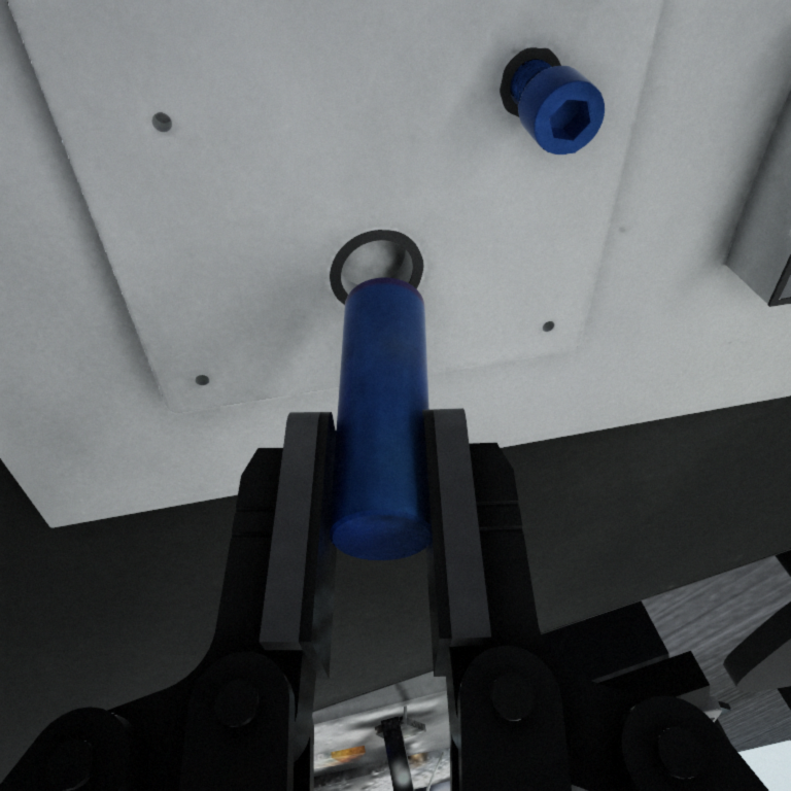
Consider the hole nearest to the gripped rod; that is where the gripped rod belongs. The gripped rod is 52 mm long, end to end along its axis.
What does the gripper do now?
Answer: Swing the gripped rod's tail end 13 degrees to the right and 3 degrees toward the viewer, pivoting on its leading end. Move the gripped rod 0.8 mm to the right and 4.6 mm away from the viewer. Then slide it straight in.
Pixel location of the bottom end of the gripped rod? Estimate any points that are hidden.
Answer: [384, 306]
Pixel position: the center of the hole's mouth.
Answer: [377, 274]
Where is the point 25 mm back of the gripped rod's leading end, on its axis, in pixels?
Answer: [384, 402]
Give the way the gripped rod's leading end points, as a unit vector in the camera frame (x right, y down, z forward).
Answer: [0.00, -0.77, 0.64]
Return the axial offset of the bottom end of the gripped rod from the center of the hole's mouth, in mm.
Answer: 18.2 mm
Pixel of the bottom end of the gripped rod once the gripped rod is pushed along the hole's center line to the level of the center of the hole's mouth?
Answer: [368, 258]
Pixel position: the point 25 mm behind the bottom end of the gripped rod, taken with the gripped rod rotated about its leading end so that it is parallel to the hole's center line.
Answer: [412, 389]
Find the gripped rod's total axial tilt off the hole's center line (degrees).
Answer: 13 degrees
